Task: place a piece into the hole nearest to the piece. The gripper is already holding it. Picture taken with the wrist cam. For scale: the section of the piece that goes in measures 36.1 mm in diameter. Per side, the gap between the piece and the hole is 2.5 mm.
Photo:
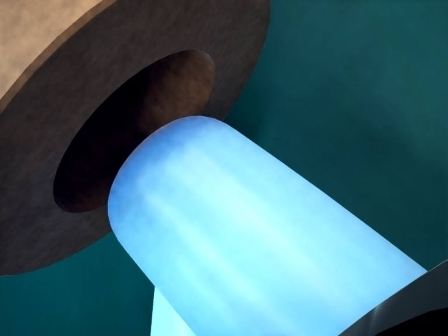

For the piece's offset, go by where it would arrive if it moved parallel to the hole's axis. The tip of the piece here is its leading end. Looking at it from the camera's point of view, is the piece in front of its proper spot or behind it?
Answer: behind

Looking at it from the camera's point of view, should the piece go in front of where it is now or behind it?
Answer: front

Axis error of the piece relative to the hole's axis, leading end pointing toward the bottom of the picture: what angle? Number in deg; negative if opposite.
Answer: 1

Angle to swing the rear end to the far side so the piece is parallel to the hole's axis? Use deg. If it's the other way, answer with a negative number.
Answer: -1

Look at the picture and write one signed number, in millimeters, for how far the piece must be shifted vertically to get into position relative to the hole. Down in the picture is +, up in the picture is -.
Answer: -2 mm

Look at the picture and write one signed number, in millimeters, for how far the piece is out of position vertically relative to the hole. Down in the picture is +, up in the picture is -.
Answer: +2 mm
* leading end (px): (144, 154)
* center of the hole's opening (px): (142, 136)
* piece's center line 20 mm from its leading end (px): (216, 221)
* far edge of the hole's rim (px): (165, 160)
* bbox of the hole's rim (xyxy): [53, 49, 215, 213]
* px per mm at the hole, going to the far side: 2.0
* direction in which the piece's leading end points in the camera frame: [-0.73, -0.65, 0.19]
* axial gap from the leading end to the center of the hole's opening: 2 mm
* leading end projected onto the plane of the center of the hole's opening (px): (138, 148)
